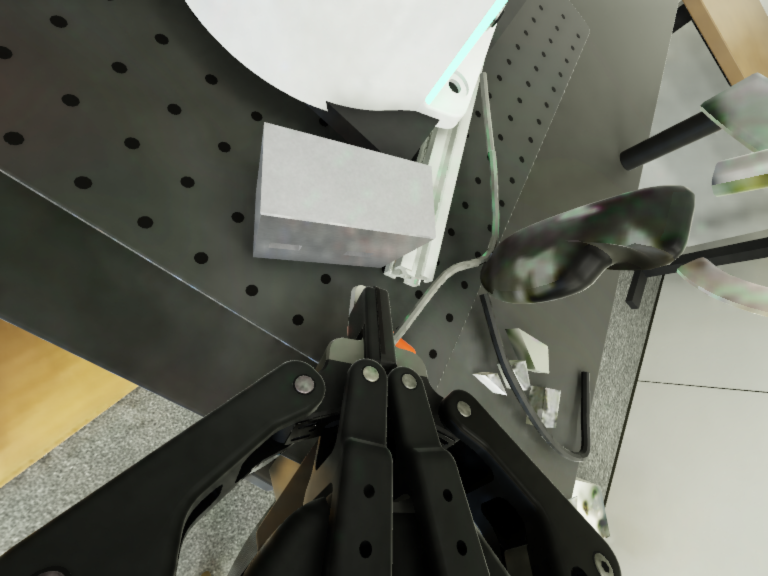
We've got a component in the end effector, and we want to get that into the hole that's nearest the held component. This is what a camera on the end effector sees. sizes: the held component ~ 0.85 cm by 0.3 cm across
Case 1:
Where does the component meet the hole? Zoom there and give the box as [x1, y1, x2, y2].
[300, 220, 400, 320]
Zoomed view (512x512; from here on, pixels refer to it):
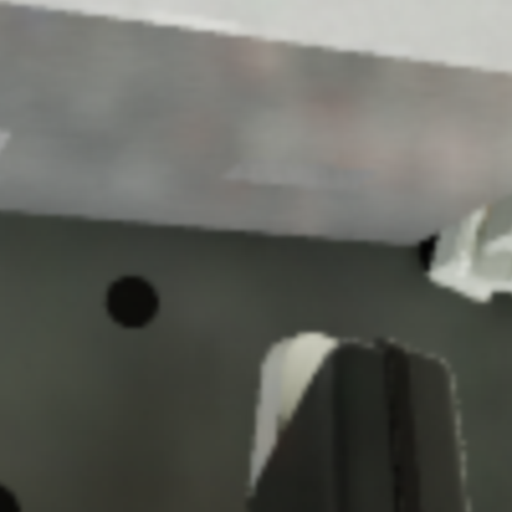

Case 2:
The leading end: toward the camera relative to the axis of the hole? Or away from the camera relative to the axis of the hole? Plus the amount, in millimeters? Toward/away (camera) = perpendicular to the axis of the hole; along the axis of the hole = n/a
Toward, 0.7 mm

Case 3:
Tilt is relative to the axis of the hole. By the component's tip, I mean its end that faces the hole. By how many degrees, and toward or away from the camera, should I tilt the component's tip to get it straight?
9 degrees, toward the camera.

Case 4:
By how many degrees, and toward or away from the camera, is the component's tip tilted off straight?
9 degrees, away from the camera.

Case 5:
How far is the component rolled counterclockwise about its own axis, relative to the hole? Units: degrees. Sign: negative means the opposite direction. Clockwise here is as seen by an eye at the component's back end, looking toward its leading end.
-19

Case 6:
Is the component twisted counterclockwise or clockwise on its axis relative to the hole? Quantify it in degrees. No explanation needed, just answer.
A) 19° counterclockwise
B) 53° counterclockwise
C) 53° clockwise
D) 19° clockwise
D

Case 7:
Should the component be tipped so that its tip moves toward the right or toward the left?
Its tip should move toward the left.

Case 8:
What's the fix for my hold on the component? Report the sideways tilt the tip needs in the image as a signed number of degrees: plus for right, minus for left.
-6°

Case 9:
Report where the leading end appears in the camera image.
[314, 338]

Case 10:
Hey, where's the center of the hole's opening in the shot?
[300, 174]

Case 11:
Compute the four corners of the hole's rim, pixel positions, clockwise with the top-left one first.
[220, 178], [246, 156], [379, 170], [349, 191]

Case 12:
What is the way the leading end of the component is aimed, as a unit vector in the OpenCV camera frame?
[0.07, -0.94, 0.33]

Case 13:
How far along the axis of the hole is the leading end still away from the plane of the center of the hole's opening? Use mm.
15.6 mm

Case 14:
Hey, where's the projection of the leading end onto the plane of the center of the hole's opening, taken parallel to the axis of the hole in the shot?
[311, 172]
